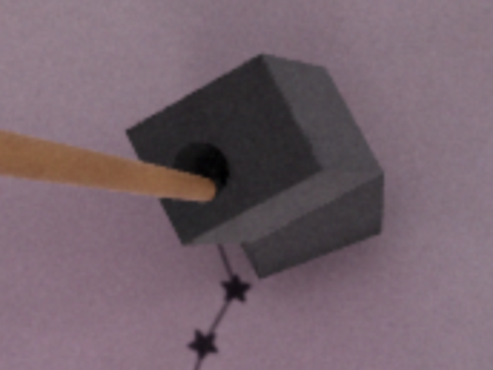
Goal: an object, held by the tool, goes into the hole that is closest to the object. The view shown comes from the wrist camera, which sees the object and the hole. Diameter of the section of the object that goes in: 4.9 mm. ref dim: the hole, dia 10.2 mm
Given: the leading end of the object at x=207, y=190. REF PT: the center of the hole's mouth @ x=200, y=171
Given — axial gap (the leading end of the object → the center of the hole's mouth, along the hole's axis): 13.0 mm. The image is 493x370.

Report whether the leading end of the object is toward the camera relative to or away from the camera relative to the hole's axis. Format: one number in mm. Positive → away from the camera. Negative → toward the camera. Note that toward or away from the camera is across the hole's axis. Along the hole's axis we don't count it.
-5.6

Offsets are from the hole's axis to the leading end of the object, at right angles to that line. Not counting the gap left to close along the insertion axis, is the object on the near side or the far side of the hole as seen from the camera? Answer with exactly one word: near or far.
near

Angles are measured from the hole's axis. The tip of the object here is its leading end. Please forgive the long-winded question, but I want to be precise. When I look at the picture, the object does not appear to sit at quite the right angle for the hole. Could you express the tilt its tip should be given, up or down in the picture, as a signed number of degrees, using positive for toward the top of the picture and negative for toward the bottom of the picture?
+3°
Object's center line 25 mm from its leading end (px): x=152, y=180
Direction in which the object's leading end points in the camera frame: [0.51, 0.20, 0.84]
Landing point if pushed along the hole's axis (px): x=231, y=190
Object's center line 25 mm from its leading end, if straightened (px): x=155, y=189
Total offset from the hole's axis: 6.5 mm
